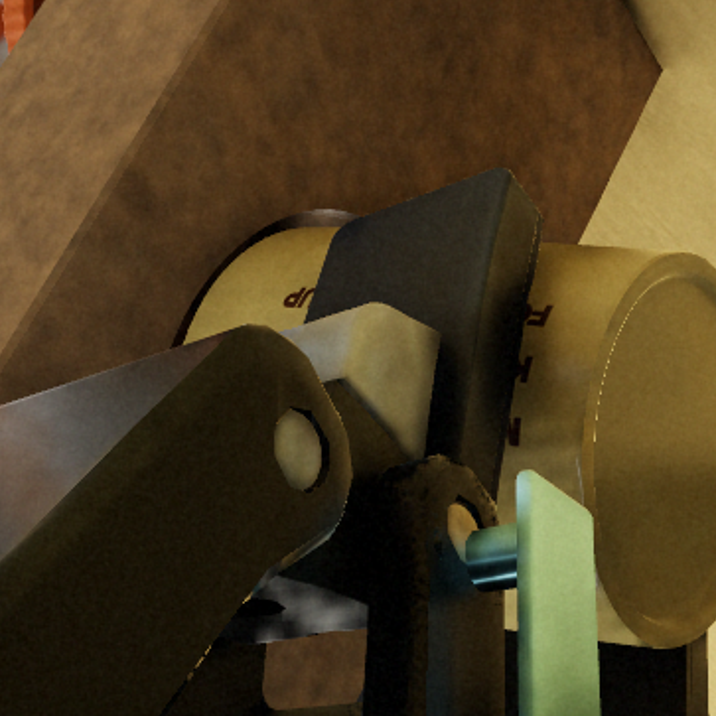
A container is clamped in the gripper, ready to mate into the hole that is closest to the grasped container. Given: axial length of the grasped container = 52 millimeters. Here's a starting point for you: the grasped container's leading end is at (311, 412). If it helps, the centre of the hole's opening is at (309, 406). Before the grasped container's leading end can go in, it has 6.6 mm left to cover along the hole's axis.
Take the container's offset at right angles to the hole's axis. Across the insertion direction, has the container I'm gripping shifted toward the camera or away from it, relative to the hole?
It has shifted toward the camera.
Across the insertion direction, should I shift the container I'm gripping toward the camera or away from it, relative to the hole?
I should shift it away from the camera.
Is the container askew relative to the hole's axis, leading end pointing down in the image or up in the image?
Down
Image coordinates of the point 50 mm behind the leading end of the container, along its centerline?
(671, 435)
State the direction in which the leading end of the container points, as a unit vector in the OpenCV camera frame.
[-0.71, 0.01, 0.70]
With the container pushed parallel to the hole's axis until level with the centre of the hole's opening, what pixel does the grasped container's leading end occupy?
(277, 402)
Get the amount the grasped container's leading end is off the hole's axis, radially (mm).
6 mm
